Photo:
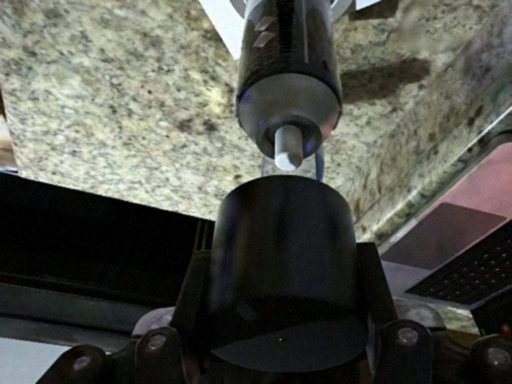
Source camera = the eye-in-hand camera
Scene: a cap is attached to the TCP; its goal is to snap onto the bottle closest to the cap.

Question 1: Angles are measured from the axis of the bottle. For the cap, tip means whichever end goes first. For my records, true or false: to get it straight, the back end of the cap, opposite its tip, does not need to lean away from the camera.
False
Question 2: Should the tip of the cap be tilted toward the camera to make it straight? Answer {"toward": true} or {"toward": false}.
{"toward": true}
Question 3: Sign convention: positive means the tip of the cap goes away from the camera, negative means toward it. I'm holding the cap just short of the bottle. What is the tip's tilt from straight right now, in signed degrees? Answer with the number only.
7
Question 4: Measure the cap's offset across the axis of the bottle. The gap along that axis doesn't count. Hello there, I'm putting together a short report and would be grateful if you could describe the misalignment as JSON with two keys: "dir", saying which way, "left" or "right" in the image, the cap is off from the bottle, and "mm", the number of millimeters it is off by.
{"dir": "left", "mm": 1.9}
